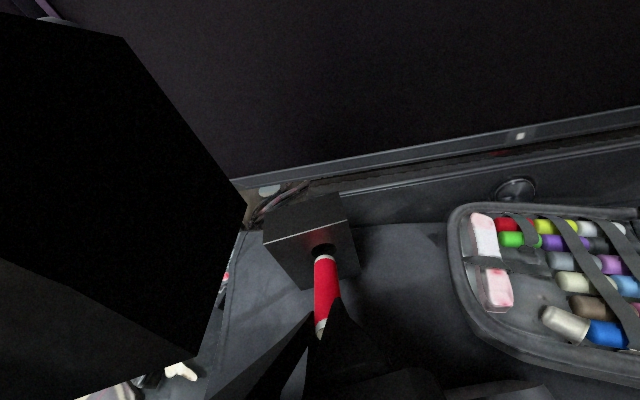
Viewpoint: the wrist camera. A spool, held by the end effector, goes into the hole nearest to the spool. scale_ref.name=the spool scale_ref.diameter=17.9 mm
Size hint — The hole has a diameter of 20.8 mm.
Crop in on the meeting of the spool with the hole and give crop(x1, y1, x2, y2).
crop(270, 210, 400, 340)
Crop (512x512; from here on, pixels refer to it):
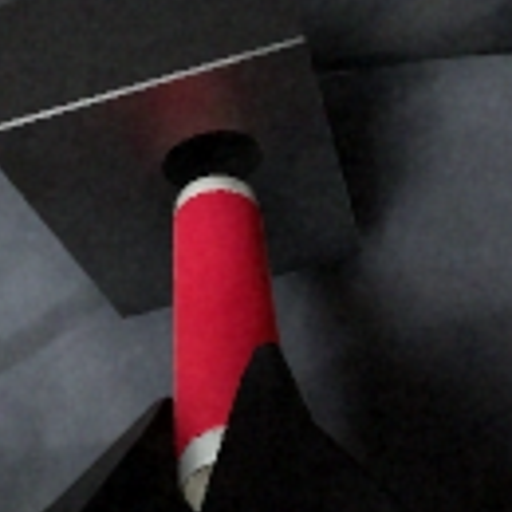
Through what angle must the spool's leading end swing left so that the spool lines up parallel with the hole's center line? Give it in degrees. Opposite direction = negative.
4
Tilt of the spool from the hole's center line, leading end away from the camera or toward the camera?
away
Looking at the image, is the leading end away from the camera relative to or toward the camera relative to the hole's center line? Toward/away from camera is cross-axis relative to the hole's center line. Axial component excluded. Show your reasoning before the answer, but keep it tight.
Leading end at (216, 205), hole at (212, 161)
Gap along the axis ≈ 5.1 mm
Pushed straight in, it lands at (212, 184)
Its miss has a component of 22.1 px away from the camera
Scale that way ≈ 2.66 px/mm
Offset = 22.1 / 2.66 = 8.3 mm
=> away
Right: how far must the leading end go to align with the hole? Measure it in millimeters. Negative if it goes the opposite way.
0.9
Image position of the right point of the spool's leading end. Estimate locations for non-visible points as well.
(257, 200)
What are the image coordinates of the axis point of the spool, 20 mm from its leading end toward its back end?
(222, 283)
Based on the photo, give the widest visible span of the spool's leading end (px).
82 px
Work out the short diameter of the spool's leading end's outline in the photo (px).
62 px
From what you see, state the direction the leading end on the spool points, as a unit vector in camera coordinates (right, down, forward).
[-0.03, -0.45, 0.89]
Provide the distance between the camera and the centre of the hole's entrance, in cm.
17.3 cm
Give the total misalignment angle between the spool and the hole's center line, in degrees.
17°
